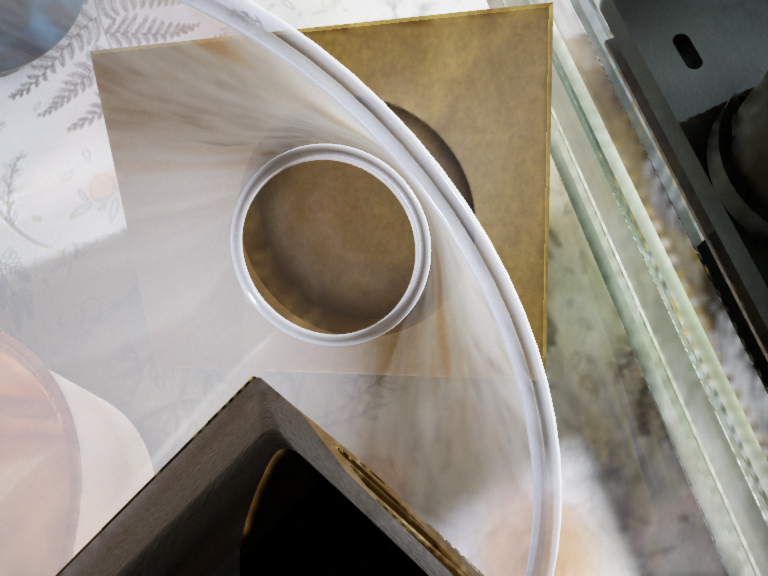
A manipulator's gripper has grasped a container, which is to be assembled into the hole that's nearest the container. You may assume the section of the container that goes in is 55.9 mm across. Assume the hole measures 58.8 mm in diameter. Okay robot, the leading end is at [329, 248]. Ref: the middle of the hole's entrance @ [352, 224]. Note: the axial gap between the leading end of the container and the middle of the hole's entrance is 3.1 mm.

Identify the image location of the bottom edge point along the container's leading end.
[331, 344]
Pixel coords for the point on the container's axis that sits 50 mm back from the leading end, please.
[252, 313]
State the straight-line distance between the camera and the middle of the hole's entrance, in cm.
13.9 cm
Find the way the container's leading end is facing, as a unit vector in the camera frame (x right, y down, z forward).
[0.15, -0.27, 0.95]
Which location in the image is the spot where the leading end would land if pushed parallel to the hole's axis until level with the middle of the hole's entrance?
[333, 245]
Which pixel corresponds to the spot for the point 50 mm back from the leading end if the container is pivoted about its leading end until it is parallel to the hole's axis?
[236, 326]
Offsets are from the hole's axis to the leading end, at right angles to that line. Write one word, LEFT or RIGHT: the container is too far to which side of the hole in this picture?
LEFT
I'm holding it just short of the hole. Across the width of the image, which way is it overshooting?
To the left.
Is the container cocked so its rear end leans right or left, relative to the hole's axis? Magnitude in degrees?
right, 3 degrees
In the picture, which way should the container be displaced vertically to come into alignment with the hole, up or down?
Up
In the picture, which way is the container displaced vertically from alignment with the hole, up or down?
Down
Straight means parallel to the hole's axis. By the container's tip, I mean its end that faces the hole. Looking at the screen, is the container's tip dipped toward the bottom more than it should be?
Yes
